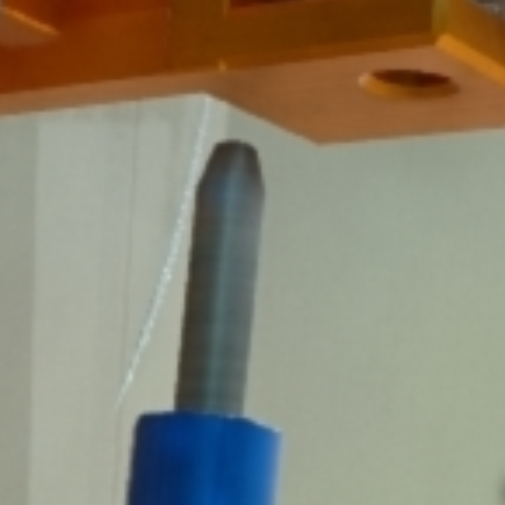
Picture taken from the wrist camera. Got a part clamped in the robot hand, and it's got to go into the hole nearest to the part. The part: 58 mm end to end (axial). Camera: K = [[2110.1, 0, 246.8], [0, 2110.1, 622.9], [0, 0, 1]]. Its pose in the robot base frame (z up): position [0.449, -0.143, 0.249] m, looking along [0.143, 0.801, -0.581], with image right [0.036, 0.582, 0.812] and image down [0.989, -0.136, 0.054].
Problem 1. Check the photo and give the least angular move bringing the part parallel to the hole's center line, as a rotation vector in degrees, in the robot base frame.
[1, 3, 5]
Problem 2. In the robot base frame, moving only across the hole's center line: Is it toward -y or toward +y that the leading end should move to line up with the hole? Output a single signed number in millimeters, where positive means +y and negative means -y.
-2.1
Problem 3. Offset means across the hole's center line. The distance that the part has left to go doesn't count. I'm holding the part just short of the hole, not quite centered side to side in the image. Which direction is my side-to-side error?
Leftward.
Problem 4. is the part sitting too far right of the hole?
no
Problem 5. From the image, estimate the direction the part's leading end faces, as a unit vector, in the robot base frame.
[-0.96, 0.28, -0.04]
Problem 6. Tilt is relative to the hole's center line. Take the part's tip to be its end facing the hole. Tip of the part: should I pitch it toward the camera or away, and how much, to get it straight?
Toward, 6°
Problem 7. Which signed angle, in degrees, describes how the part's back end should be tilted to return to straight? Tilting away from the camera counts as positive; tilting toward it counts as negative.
+6°
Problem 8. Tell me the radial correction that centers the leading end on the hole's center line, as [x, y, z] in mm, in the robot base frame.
[-0.1, -2.1, 18.2]
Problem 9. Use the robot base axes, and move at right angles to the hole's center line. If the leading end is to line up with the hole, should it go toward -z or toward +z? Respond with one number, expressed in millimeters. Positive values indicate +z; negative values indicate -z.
18.2
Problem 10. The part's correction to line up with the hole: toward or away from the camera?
Toward
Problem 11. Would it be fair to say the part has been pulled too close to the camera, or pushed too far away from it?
pushed
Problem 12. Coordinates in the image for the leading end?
(235, 146)
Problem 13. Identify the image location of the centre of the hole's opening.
(410, 83)
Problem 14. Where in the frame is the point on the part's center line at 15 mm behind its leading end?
(218, 317)
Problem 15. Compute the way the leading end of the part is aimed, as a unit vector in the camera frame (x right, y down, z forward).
[0.10, -0.99, 0.11]
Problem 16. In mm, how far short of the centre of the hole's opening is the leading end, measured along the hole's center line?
3.4 mm
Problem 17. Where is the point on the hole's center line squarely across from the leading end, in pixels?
(406, 125)
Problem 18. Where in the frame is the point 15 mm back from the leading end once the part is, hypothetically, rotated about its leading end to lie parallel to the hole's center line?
(219, 321)
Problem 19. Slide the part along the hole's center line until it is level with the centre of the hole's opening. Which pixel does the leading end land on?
(239, 106)
